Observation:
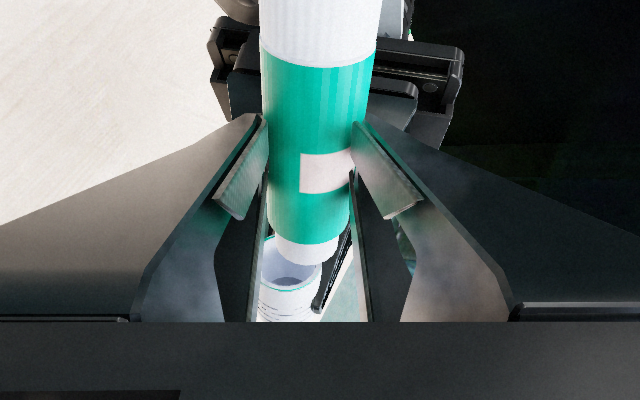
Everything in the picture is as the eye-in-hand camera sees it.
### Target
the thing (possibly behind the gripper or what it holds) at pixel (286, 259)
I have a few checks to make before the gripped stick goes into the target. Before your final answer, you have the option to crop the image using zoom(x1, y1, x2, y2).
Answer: zoom(120, 60, 440, 380)
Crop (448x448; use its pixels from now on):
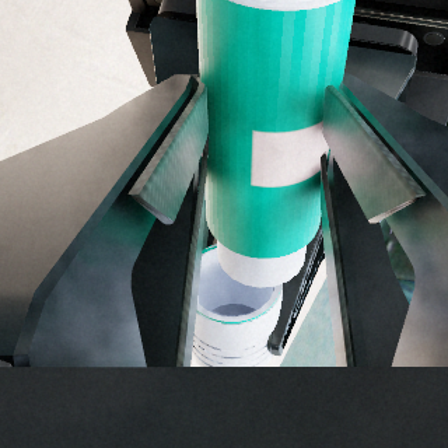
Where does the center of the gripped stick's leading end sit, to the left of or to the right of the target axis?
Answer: right
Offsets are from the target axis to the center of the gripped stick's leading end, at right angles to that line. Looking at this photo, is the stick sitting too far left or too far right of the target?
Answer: It's sitting too far right.
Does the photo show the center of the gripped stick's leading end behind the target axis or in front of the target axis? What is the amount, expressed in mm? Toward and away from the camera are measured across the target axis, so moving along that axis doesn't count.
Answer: in front, 3 mm
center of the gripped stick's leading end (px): (261, 251)
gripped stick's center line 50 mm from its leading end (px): (272, 61)
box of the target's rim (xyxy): [189, 245, 276, 316]
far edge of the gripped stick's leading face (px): (261, 218)
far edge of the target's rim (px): (234, 245)
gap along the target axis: 15 mm
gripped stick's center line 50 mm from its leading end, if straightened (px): (270, 64)
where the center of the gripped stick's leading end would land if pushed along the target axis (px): (259, 288)
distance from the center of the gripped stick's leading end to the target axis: 7 mm
